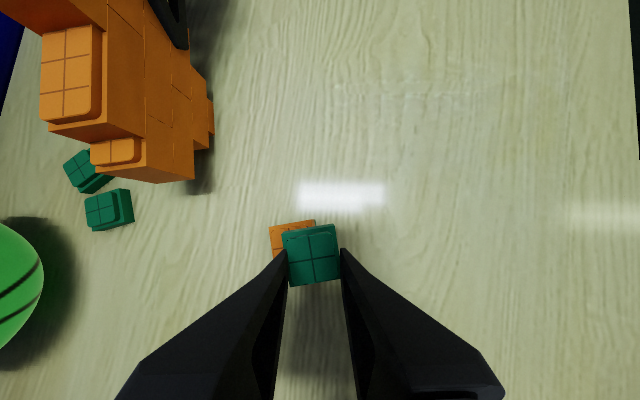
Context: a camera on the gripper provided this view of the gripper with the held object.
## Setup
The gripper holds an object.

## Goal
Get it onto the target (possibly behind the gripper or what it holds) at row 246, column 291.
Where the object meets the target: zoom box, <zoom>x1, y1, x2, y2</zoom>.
<zoom>220, 180, 380, 340</zoom>
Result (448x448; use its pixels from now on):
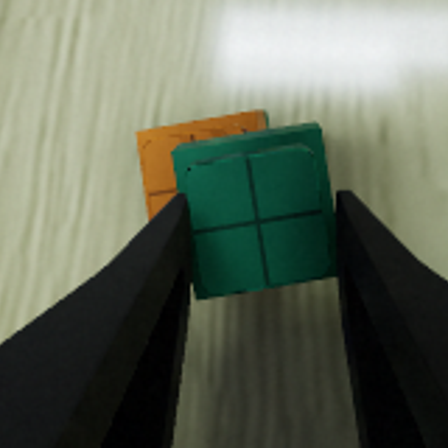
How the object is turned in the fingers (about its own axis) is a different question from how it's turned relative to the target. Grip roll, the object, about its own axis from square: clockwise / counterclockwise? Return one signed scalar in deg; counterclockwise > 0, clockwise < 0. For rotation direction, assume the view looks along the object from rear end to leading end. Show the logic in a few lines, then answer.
Across its leading end, its midline runs from (189, 213) to (328, 190)
Square in the fingers, that would run from (188, 203) to (328, 200)
So it's rolled about 8° counterclockwise
Answer: 8
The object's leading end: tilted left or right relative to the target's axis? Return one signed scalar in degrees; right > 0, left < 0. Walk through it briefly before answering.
Leading end at (258, 201)
10 mm back along its center line: (258, 215)
If it were straight, that would be at (253, 209)
The difference has a component of 5.2 px right
At about 4.81 px/mm, that's 5.2 / 4.81 = 1.1 mm
Its rear end leans asin(1.1 / 10) = 6° that way, so its leading end points left
Answer: -6
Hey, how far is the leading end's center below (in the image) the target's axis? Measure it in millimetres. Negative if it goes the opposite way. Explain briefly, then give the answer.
Leading end at (258, 201), target at (200, 186)
Gap along the axis ≈ 9.0 mm
Pushed straight on, it lands at (263, 195)
Its miss has a component of 8.5 px down in the image
Scale that way ≈ 4.2 px/mm
Offset = 8.5 / 4.2 = 2.0 mm
Answer: 2.0
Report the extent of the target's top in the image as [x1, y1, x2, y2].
[139, 122, 263, 250]
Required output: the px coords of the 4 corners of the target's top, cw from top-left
(139, 140), (244, 122), (263, 233), (155, 250)
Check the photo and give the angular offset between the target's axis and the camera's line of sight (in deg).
15°
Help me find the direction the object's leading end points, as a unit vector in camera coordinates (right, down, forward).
[-0.03, -0.01, 1.00]
